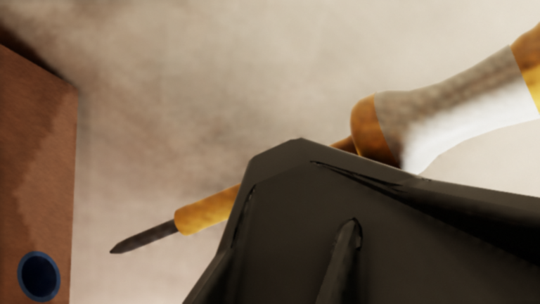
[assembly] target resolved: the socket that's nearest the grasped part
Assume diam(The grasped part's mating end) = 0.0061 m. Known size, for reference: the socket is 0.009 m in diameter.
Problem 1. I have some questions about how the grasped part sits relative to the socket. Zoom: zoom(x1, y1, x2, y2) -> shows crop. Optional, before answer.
zoom(20, 34, 290, 304)
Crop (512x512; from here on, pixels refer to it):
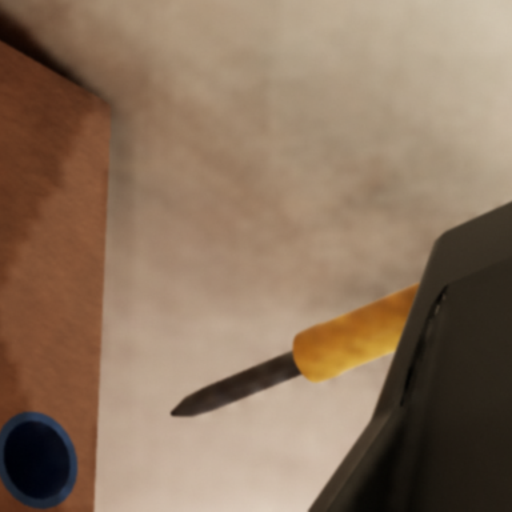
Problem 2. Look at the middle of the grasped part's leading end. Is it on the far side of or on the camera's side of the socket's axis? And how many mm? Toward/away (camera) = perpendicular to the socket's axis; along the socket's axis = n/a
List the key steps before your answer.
Leading end at [172, 413], socket at [37, 459]
Gap along the axis ≈ 9.5 mm
Pushed straight in, it lands at [115, 437]
Its miss has a component of 80.6 px away from the camera
Scale that way ≈ 6.62 px/mm
Offset = 80.6 / 6.62 = 12.2 mm
=> 12.2 mm to the far side
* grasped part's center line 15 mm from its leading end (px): [269, 373]
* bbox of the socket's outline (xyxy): [3, 420, 70, 499]
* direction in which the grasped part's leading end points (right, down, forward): [-0.83, 0.37, 0.41]
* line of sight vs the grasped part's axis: 49°
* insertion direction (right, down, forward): [-0.83, 0.37, 0.41]
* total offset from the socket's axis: 12.2 mm
